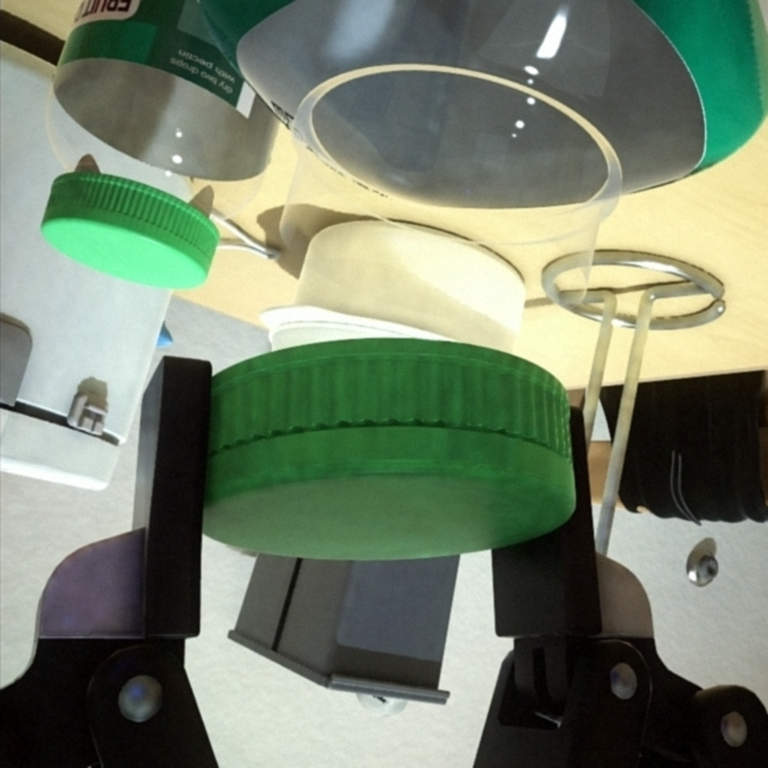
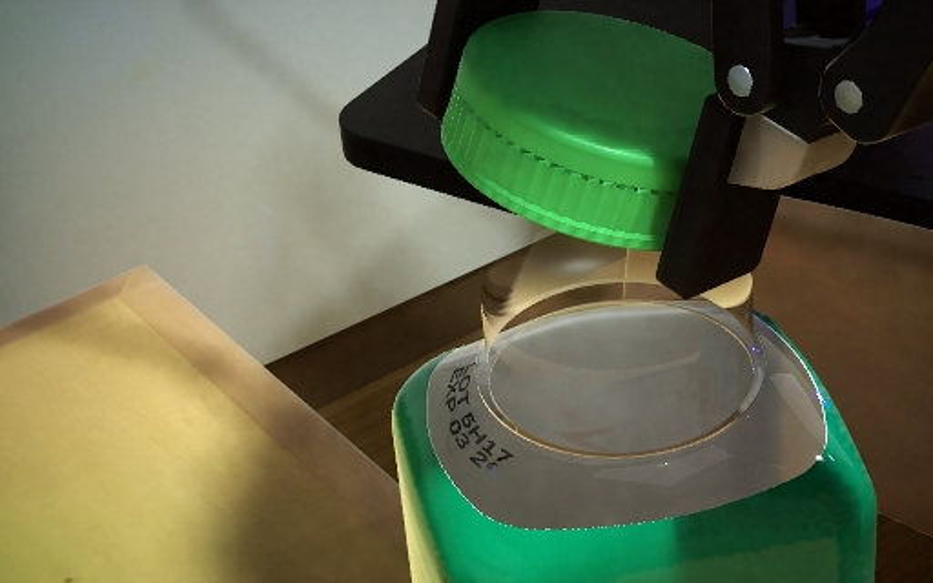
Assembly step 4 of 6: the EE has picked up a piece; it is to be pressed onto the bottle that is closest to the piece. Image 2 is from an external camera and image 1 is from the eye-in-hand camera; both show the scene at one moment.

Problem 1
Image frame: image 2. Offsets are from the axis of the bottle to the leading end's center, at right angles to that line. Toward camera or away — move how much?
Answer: 1.3 mm toward the camera.
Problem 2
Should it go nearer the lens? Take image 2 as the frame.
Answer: Yes
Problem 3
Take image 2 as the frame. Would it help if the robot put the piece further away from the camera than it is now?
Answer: No
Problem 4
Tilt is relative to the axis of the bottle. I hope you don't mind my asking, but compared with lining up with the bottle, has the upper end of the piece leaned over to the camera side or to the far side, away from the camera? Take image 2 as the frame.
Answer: Far side
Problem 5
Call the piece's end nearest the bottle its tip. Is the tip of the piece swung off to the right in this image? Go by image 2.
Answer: No.
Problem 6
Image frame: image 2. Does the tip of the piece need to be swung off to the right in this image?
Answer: Yes.
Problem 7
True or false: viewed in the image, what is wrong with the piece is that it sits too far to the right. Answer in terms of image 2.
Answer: False
